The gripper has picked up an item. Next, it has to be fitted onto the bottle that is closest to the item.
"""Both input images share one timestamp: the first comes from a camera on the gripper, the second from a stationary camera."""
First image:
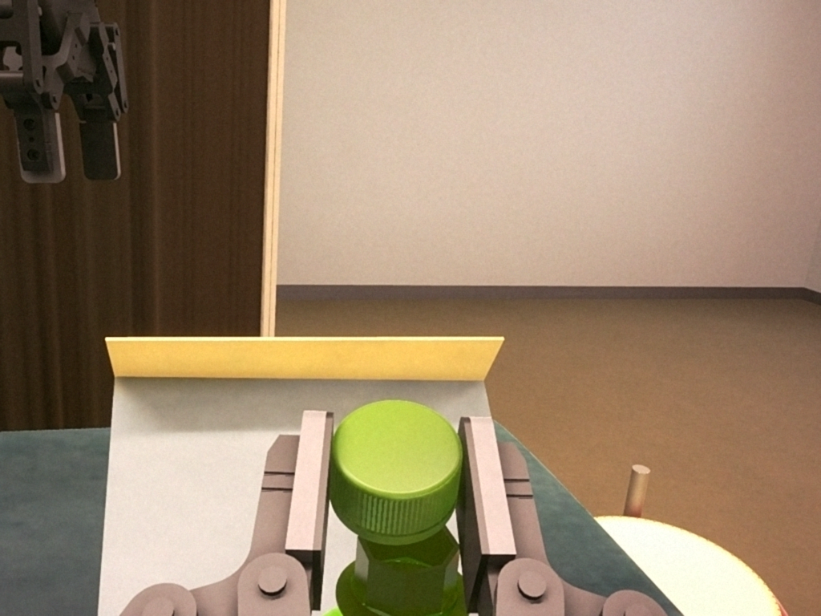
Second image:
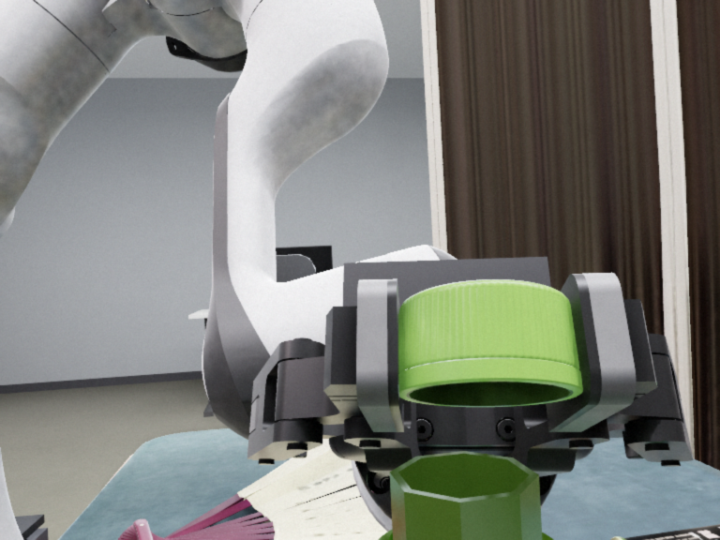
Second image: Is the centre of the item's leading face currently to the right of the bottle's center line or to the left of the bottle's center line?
Right
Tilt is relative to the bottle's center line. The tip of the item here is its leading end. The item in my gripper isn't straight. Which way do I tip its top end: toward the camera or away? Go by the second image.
Toward the camera.
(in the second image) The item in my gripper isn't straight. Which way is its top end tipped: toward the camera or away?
Away from the camera.
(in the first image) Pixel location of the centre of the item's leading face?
[393, 490]
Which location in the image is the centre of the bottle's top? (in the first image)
[409, 541]
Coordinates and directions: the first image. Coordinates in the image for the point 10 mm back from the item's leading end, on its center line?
[396, 461]
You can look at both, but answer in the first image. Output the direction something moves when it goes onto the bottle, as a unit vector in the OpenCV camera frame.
[-0.09, 0.96, 0.27]
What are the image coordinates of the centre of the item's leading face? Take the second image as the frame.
[487, 395]
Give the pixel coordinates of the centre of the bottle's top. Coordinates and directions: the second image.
[462, 473]
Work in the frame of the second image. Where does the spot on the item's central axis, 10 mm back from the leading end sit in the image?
[483, 337]
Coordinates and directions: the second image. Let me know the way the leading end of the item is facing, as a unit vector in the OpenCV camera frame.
[-0.01, 0.94, -0.35]
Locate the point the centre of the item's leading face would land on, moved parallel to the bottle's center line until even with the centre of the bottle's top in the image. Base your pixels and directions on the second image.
[491, 474]
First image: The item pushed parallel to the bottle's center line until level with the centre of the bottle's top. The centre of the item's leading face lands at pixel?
[388, 538]
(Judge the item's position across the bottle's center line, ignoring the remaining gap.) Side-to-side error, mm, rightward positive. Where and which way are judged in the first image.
-5 mm
